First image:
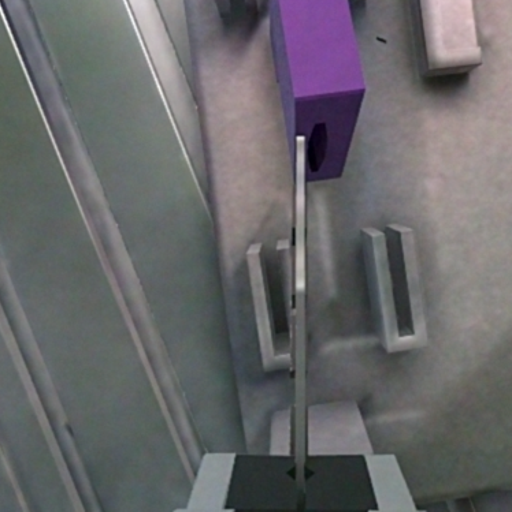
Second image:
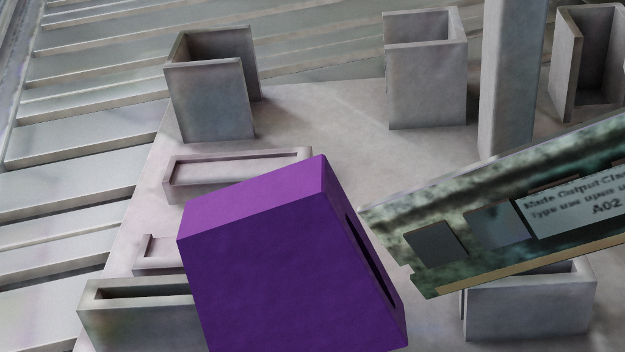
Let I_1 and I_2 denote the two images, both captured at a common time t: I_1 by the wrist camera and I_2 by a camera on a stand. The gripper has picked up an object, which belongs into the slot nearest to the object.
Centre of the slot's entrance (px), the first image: [316, 150]
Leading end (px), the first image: [299, 173]
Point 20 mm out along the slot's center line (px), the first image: [330, 230]
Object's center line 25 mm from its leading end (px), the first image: [299, 279]
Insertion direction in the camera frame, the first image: [-0.14, -0.95, 0.29]
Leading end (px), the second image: [393, 255]
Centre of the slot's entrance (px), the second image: [371, 263]
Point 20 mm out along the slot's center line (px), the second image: [452, 239]
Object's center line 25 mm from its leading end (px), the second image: [498, 221]
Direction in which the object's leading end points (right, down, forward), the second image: [-0.82, 0.34, 0.46]
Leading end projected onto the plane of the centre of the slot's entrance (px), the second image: [364, 264]
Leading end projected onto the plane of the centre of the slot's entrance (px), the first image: [294, 145]
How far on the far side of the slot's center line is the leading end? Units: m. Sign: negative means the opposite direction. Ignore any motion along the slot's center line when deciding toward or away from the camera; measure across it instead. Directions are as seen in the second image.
-0.0077
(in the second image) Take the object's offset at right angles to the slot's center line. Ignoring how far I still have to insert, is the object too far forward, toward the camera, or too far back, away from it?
It's too far forward.
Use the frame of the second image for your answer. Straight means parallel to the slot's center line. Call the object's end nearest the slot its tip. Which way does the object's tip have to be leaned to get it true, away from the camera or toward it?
Toward
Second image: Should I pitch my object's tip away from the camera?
No.
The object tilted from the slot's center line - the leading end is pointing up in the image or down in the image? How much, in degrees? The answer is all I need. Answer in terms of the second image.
1° down
